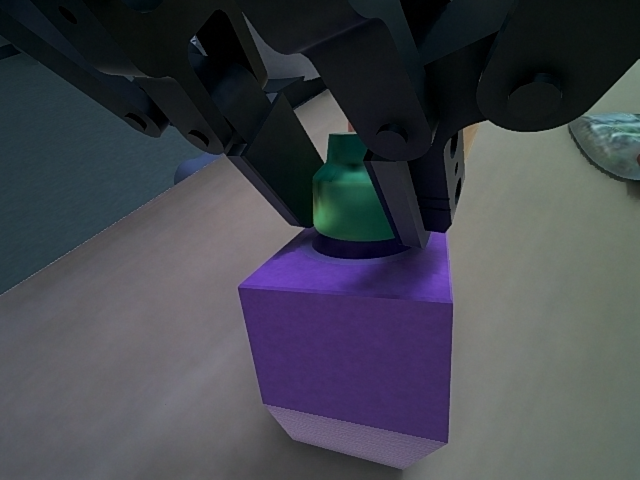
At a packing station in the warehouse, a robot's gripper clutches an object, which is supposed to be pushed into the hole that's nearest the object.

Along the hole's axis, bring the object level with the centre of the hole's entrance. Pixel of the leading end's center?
(363, 238)
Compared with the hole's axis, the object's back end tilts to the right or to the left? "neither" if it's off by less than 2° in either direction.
Right
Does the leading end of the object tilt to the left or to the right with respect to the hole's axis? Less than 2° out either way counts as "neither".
Left
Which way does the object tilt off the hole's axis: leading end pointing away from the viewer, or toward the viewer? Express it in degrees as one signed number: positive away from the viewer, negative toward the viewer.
0.4
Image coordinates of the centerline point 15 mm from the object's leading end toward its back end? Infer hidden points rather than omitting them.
(362, 177)
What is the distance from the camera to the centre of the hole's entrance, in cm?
10.5 cm
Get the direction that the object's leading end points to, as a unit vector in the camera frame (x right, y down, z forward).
[0.05, 0.94, 0.35]
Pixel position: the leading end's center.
(363, 224)
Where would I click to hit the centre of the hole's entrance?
(363, 238)
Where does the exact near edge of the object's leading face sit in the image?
(364, 242)
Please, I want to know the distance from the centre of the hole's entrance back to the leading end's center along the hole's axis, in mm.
4.8
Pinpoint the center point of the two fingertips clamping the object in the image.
(357, 199)
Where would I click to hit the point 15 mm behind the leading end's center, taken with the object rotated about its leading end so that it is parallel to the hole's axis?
(359, 177)
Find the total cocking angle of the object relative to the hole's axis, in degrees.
3.5
